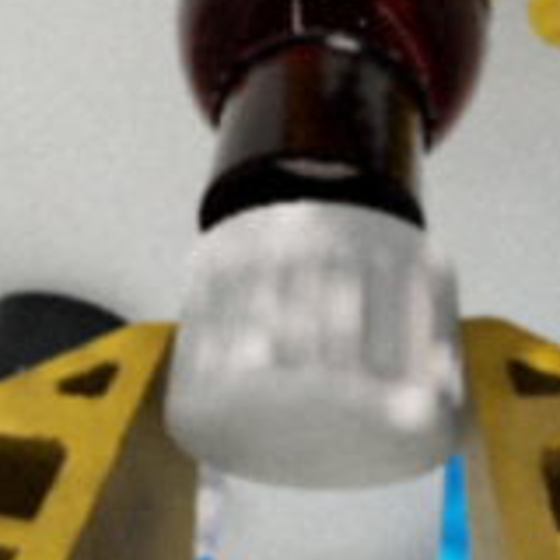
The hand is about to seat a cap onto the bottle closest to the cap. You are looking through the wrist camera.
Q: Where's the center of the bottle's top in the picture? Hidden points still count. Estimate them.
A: [311, 232]
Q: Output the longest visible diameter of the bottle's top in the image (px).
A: 229
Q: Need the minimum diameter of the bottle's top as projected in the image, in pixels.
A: 150
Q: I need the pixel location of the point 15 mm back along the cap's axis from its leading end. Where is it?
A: [315, 406]
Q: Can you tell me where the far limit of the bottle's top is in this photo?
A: [305, 300]
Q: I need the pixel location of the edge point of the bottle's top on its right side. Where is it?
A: [426, 242]
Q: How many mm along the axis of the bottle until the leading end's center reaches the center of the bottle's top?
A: 4.8 mm
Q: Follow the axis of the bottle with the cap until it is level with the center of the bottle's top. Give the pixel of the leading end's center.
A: [325, 250]
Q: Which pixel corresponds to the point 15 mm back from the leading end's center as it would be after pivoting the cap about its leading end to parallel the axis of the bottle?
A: [312, 400]
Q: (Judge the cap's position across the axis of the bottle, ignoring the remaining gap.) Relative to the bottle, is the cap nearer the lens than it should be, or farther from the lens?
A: Farther
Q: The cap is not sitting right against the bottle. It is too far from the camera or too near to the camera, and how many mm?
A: Too far from the camera, by 2.9 mm.
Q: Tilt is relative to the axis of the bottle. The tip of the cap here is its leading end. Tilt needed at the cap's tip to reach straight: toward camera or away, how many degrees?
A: Away, 5.3°
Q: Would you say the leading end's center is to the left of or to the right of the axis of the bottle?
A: Right
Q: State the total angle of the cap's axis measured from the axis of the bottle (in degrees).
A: 5.4
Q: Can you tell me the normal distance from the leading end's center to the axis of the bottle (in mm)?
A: 3.4
